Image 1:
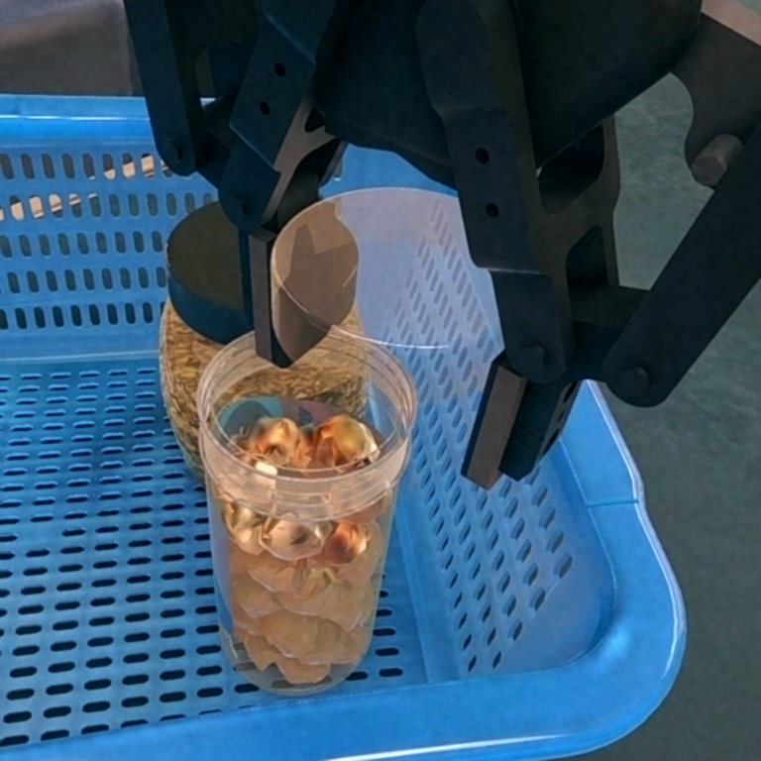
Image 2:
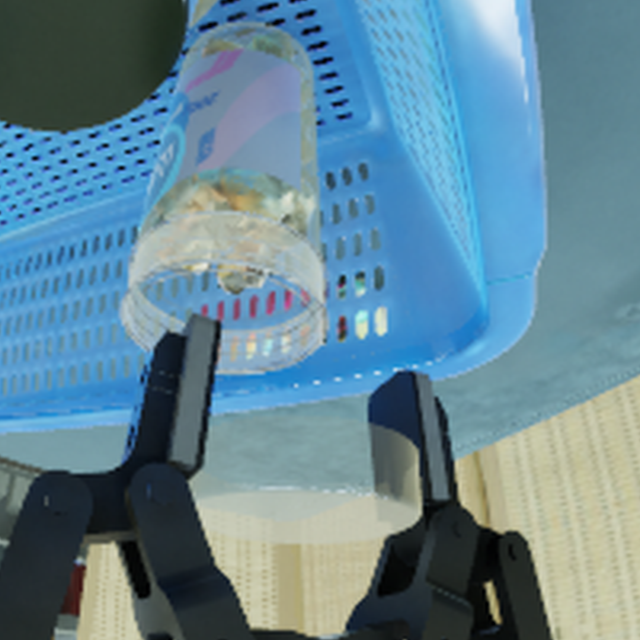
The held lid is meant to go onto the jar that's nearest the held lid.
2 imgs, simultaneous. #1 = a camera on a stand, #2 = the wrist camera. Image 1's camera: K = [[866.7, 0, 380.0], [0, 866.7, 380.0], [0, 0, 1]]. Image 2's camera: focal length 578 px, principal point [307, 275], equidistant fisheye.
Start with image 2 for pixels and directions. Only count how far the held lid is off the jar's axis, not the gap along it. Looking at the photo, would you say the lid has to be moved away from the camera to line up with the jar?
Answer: No

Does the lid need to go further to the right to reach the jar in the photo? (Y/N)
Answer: N

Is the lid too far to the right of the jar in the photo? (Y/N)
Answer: Y

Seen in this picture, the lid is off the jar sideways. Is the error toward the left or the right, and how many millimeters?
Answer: Toward the right, 20.1 mm

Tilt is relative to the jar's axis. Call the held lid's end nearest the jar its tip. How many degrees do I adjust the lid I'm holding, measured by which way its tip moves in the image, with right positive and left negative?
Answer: -2°

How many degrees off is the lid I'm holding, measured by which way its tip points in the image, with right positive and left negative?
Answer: 2°

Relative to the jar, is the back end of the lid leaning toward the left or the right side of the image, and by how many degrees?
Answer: Toward the left side, 2 degrees
